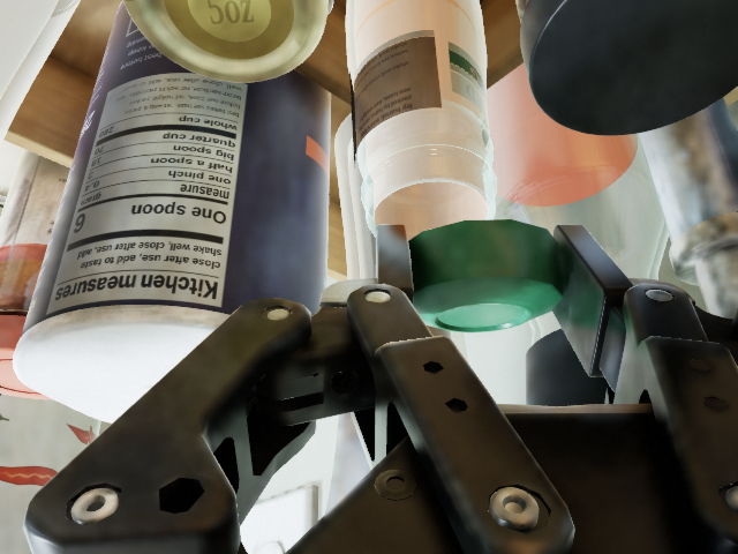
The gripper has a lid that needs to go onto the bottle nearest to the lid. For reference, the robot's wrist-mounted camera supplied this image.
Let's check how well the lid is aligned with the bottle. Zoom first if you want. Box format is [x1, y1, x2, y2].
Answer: [350, 0, 720, 370]
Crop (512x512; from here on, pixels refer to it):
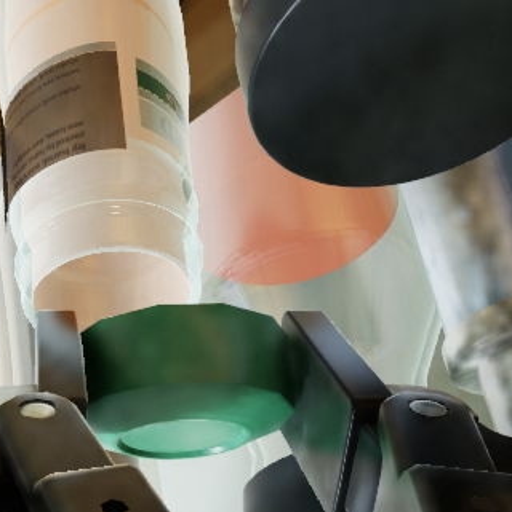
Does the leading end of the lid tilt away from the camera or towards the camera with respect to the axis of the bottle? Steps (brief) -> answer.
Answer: Leading end at (173, 350)
10 mm back along its center line: (178, 401)
If it were straight, that would be at (179, 397)
The difference has a component of 4.5 px away from the camera
At about 2.69 px/mm, that's 4.5 / 2.69 = 1.7 mm
Its rear end leans asin(1.7 / 10) = 10° that way, so its leading end points towards the camera
=> towards
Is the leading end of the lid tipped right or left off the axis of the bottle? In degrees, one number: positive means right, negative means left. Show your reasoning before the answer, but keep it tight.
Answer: Leading end at (173, 350)
10 mm back along its center line: (178, 401)
If it were straight, that would be at (179, 397)
The difference has a component of 1.7 px left
At about 5.62 px/mm, that's 1.7 / 5.62 = 0.3 mm
Its rear end leans asin(0.3 / 10) = 2° that way, so its leading end points right
=> 2
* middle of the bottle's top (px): (111, 302)
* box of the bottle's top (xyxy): [22, 245, 202, 350]
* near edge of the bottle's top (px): (102, 245)
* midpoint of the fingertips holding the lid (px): (173, 357)
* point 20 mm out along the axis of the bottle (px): (118, 391)
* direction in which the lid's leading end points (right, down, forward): [-0.02, -0.93, 0.36]
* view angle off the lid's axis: 67°
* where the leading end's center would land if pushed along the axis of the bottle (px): (167, 296)
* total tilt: 10°
